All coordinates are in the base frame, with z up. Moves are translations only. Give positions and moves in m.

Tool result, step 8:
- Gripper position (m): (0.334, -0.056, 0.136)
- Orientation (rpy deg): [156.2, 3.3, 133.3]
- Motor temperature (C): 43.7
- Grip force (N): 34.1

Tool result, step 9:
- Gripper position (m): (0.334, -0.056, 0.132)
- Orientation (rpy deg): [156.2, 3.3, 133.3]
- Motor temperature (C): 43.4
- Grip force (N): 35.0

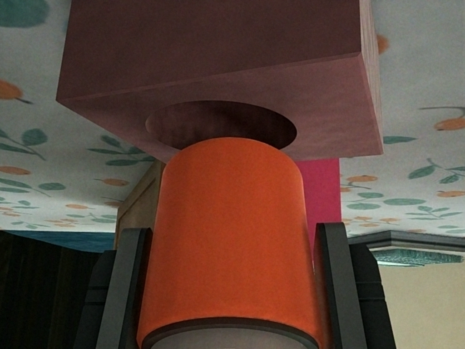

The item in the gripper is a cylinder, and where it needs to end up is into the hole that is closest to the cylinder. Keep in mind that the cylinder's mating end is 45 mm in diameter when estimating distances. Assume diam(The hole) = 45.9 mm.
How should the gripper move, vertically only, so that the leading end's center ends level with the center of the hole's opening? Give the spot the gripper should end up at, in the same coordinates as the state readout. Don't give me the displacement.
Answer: (0.334, -0.056, 0.119)

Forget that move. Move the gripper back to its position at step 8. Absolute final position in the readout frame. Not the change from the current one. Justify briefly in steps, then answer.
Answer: Now at (0.334, -0.056, 0.132)
Move by (0.000, 0.000, 0.004)
x: 0.334 + 0.000 = 0.334
y: -0.056 + 0.000 = -0.056
z: 0.132 + 0.004 = 0.136
So: (0.334, -0.056, 0.136)
